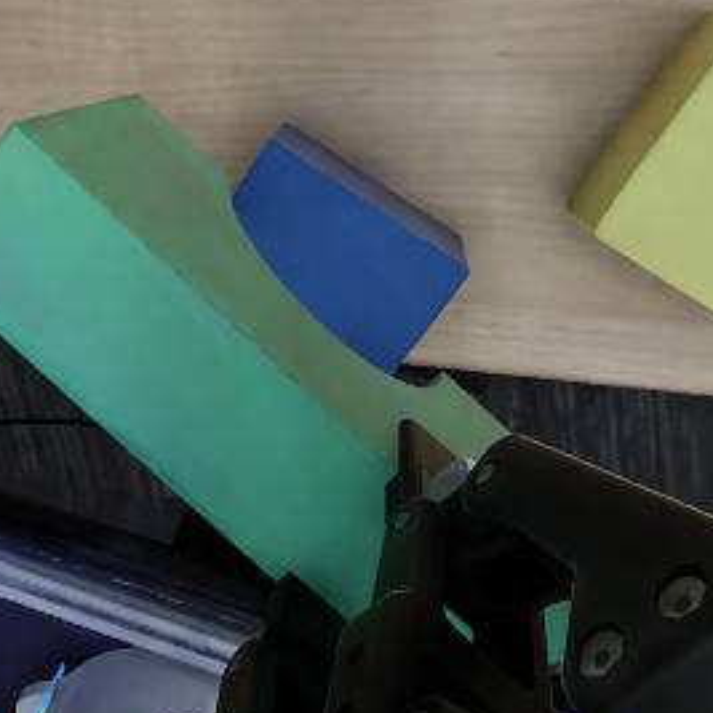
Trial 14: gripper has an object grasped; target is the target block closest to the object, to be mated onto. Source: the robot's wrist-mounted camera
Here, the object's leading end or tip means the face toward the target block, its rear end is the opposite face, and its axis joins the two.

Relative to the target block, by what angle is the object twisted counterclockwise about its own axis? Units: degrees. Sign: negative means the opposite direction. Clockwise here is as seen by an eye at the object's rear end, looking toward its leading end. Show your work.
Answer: Across its leading end, its midline runs from (99, 140) to (487, 490)
Matched to the target block, that would run from (77, 174) to (515, 462)
So it's rolled about 9° clockwise
=> -9
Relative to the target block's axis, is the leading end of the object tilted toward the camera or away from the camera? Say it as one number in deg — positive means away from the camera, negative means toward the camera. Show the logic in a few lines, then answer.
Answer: If it were straight, the object would be seen about 23° from end-on
It's seen about 22° from end-on
Its rear end leans 23 - 22 = 1° toward the camera, so its leading end points away from the camera
=> 1
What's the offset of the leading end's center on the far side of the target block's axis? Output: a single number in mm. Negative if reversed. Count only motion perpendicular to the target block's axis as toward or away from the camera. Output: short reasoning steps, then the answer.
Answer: Leading end at (295, 317), target block at (305, 298)
Gap along the axis ≈ 27.2 mm
Pushed straight on, it lands at (307, 286)
Its miss has a component of 11.9 px toward the camera
Scale that way ≈ 2.92 px/mm
Offset = 11.9 / 2.92 = 4.1 mm
=> -4.1
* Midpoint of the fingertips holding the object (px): (379, 500)
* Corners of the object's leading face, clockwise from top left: (138, 92), (534, 451), (441, 527), (62, 186)
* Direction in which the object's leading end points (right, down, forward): [0.18, -0.25, 0.95]
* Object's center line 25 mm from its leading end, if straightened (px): (281, 352)
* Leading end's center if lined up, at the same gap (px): (293, 330)
